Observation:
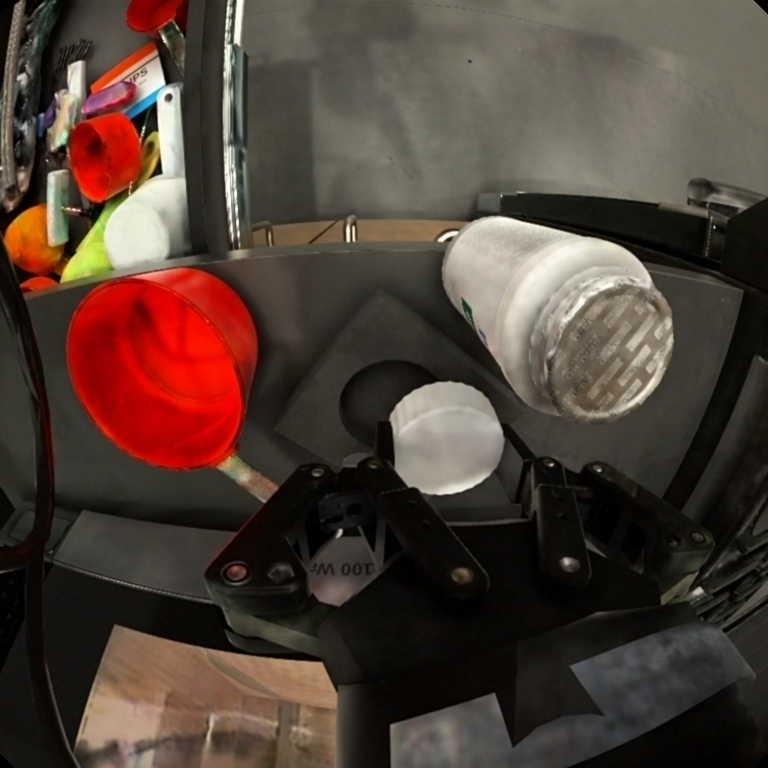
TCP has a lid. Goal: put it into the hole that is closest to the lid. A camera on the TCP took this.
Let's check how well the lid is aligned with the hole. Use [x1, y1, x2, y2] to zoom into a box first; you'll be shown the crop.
[260, 240, 540, 520]
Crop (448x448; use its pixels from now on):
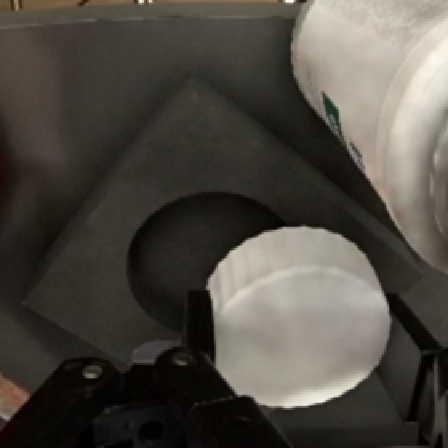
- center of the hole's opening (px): (212, 270)
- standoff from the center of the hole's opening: 13 mm
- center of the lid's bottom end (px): (291, 302)
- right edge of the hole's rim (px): (297, 252)
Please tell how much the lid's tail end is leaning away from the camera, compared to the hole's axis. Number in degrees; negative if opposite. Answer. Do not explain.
1
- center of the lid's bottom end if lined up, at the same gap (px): (215, 294)
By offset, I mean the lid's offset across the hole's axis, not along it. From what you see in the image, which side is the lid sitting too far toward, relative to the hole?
The right
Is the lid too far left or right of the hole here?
right
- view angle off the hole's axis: 33 deg
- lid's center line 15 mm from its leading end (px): (299, 335)
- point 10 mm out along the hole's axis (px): (214, 288)
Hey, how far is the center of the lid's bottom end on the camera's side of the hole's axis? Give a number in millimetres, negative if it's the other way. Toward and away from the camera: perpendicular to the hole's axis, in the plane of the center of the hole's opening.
-8
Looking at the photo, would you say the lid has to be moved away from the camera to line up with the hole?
No
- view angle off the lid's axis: 39 deg
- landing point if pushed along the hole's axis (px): (284, 277)
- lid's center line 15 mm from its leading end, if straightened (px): (300, 334)
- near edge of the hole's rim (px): (194, 193)
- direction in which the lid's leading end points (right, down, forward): [-0.02, -0.50, 0.86]
